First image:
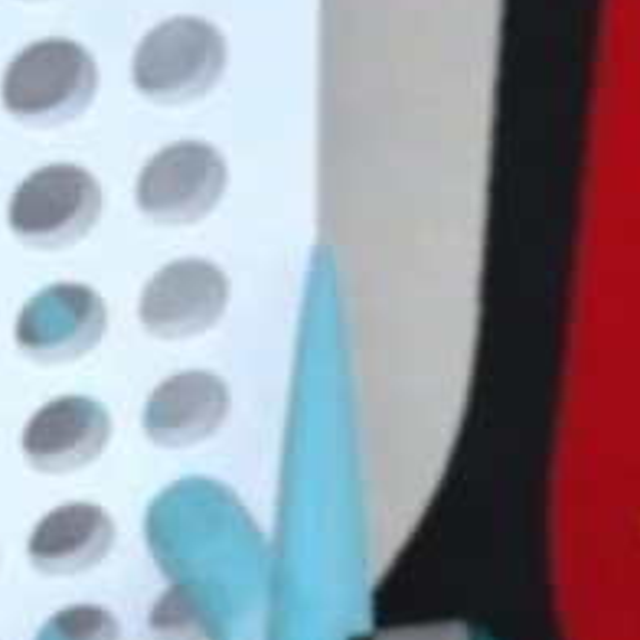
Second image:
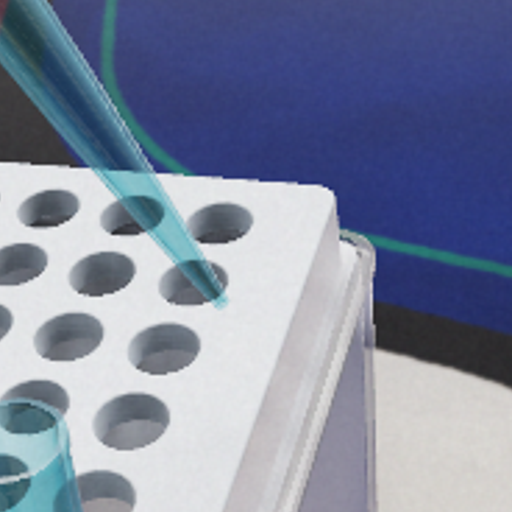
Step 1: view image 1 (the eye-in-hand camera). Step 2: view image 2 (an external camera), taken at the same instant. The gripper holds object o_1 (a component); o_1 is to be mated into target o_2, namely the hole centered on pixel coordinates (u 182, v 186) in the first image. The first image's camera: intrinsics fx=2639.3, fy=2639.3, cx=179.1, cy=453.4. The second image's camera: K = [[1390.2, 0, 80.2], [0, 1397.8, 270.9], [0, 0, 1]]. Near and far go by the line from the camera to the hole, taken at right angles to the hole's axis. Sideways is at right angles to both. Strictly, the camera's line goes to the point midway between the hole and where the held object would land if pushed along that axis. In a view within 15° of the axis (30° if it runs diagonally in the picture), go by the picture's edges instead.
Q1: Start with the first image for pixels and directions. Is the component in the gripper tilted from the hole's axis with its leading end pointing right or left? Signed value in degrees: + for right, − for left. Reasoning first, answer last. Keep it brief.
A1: Leading end at (321,248)
30 mm back along its center line: (319,485)
If it were straight, that would be at (491,435)
The difference has a component of 161.7 px left
At about 14.44 px/mm, that's 161.7 / 14.44 = 11.2 mm
Its rear end leans asin(11.2 / 30) = 22° that way, so its leading end points right
So: 22
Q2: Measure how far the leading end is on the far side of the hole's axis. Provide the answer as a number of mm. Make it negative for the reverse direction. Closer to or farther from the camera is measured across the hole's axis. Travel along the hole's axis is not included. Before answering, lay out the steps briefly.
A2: The first image: leading end at (321,248), hole at (182,186)
The second image: leading end at (223,304), hole at (163,347)
Let g be the gap along the axis, d the offset away from the first image's camera, and s the offset to the right in the first image
s ≈ 5.0 mm
In the first image it looks 10.7 mm out along the axis: 0.54 g + 0.84 d - 0.02 s = 10.7
In the second image it looks 3.1 mm out along the axis: 0.75 g - 0.65 d + 0.13 s = 3.1
Solving: g = 9.3 mm, d = 6.9 mm
So: 6.9
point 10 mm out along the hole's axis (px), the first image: (228,240)
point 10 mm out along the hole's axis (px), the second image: (150,272)
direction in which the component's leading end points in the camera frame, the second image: [0.55, 0.68, 0.48]
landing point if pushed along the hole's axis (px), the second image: (232,375)
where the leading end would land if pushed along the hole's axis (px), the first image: (276,199)
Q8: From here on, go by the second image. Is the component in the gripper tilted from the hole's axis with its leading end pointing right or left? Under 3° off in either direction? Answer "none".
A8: right
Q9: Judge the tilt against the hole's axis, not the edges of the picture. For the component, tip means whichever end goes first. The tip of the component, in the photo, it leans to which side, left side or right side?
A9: right
